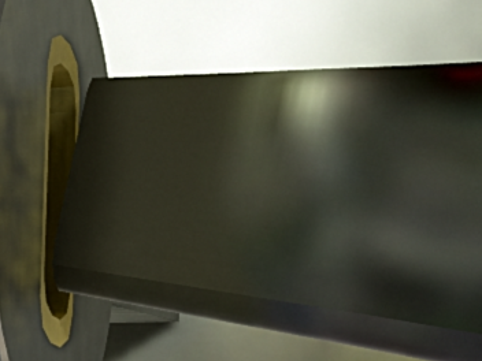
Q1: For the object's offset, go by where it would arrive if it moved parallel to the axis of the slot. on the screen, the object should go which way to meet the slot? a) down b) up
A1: a
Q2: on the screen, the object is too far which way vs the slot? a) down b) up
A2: b
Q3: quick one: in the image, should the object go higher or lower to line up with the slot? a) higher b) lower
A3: b
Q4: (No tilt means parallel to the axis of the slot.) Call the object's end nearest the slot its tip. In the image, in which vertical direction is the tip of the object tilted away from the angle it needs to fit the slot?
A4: Up
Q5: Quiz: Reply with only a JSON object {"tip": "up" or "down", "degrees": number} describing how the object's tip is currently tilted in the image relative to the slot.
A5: {"tip": "up", "degrees": 7}
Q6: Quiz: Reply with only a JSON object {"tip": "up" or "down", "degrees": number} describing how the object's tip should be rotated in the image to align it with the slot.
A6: {"tip": "down", "degrees": 7}
